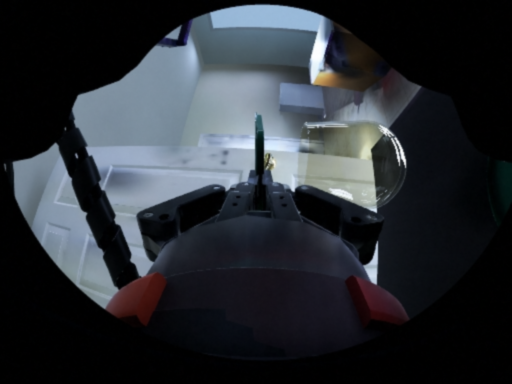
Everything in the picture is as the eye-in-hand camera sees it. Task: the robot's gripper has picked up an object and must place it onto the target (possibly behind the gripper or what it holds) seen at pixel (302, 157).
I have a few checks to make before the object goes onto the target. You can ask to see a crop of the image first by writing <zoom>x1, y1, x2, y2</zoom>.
<zoom>220, 70, 390, 240</zoom>
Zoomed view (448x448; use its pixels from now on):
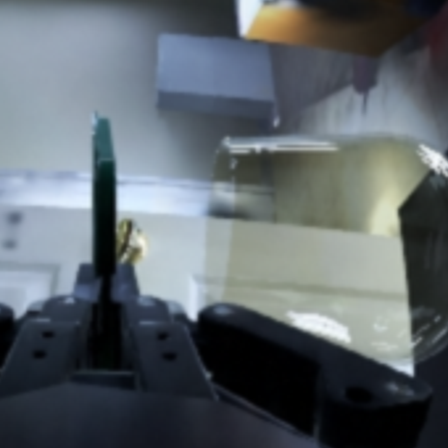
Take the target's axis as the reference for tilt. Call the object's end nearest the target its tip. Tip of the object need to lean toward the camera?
Yes
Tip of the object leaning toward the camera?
No
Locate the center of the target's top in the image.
(216, 230)
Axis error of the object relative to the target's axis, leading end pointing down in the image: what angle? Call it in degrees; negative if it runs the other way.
-4
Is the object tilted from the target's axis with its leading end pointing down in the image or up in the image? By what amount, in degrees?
Up, 4 degrees
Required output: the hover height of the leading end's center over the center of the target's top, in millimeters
39.1 mm
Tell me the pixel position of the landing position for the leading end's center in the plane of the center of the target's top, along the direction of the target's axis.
(217, 257)
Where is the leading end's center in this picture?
(110, 249)
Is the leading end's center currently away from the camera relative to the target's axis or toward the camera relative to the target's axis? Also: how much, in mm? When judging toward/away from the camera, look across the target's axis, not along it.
Can't tell exactly from this view: somewhere between 14.0 mm toward and 15.0 mm away. A closer look or another angle would help.
